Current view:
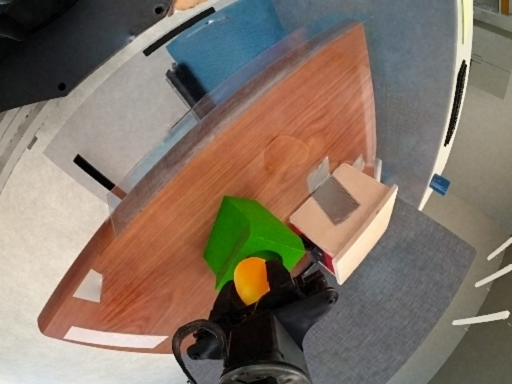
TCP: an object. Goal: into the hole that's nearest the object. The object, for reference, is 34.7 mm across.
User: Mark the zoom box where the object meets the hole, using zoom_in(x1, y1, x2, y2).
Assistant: zoom_in(190, 240, 330, 380)
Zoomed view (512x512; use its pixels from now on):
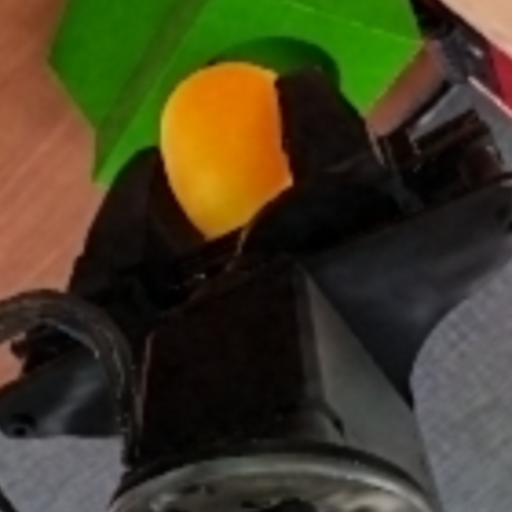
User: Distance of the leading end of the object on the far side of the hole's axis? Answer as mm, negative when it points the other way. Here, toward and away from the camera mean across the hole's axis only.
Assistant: +0.8
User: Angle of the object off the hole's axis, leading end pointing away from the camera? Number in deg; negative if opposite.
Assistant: +26
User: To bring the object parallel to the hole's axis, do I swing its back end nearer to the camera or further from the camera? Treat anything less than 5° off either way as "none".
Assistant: further
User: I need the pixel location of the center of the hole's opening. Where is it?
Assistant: (269, 89)
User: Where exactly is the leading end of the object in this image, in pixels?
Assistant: (234, 128)
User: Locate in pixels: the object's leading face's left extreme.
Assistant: (162, 134)
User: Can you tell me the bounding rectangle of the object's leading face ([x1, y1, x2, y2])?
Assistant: [161, 61, 306, 190]
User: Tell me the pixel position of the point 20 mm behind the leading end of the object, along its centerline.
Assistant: (233, 166)
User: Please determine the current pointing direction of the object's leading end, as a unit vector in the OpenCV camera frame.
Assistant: [0.00, -0.06, 1.00]
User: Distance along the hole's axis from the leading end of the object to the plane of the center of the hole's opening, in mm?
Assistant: 11.1 mm
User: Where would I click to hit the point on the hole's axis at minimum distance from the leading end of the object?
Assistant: (273, 122)
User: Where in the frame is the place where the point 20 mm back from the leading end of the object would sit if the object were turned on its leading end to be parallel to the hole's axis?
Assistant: (240, 195)
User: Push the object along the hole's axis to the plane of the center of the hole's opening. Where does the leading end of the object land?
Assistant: (231, 95)
